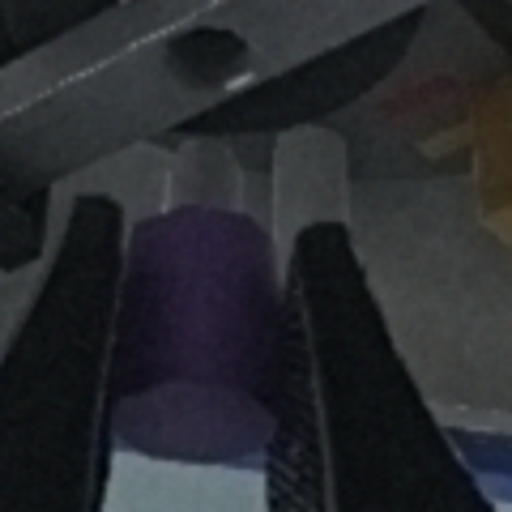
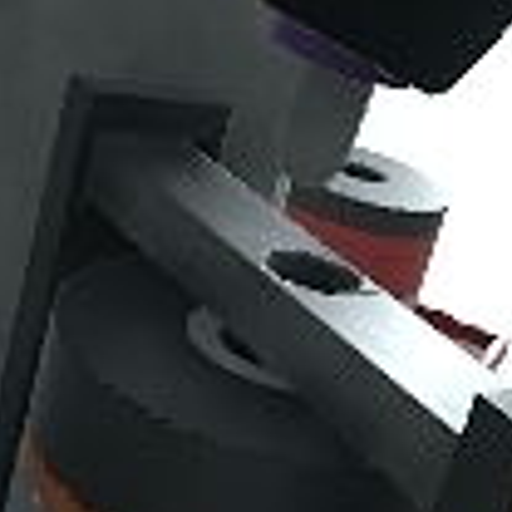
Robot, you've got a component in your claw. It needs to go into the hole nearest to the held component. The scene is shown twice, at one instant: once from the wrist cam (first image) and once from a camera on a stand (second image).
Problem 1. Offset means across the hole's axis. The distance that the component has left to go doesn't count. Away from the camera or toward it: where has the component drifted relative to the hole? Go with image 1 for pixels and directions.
Away from it
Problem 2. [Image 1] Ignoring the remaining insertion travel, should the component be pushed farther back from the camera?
No.
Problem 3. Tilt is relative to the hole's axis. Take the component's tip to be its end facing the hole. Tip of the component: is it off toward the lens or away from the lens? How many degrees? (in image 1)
Away from the lens, 3°
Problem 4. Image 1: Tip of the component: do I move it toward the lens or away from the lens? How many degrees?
Toward the lens, 3°
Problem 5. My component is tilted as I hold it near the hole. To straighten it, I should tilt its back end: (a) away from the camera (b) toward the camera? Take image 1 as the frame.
a
